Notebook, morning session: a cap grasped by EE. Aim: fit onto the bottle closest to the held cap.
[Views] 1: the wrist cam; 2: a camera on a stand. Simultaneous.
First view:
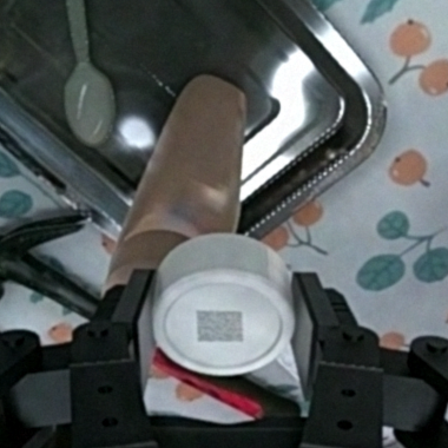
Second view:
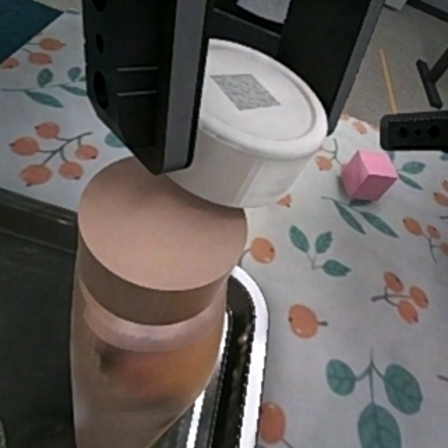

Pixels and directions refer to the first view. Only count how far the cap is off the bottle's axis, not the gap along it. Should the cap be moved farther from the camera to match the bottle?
Yes
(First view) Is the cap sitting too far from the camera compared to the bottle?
No
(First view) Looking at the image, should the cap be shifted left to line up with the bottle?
Yes
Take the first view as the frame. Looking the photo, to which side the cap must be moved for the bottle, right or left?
Left
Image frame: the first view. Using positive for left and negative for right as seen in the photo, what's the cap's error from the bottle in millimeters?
-19.9 mm
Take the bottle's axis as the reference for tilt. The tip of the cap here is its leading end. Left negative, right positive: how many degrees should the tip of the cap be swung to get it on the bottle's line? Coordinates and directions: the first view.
3°
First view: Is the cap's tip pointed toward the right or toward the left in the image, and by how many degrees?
Toward the left, 3°
